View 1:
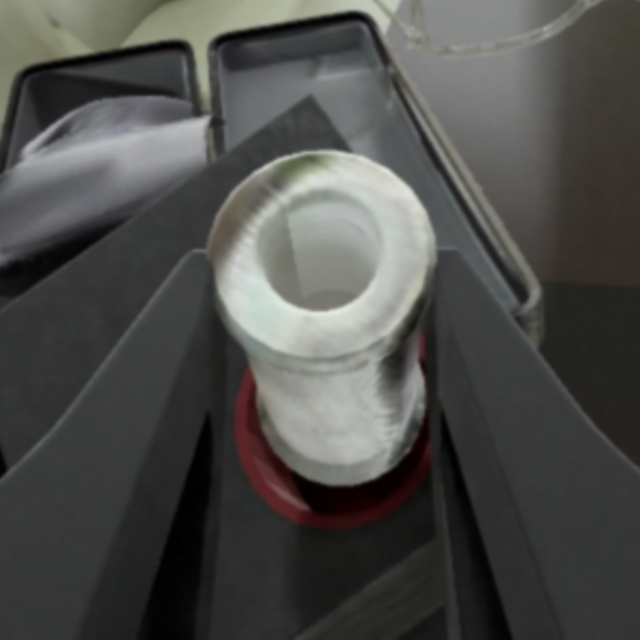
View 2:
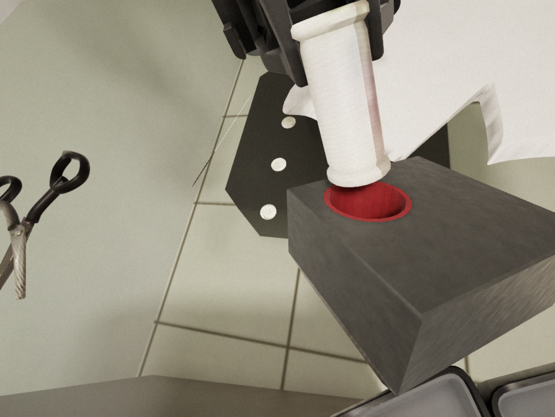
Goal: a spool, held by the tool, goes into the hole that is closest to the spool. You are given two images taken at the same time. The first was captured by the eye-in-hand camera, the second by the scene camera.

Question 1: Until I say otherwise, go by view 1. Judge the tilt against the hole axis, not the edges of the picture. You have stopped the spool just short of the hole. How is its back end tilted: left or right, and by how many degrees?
Right, 15°
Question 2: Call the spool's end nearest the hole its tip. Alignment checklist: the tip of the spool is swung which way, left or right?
left
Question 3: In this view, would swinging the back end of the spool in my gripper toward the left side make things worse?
No
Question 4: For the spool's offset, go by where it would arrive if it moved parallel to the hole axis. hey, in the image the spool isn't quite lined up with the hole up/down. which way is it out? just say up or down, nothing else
down
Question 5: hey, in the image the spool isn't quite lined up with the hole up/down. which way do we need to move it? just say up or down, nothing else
up
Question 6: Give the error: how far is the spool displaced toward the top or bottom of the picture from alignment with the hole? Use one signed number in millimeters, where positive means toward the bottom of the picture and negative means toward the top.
+2 mm
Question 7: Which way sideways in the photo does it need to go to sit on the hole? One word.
left
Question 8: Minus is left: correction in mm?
-3 mm
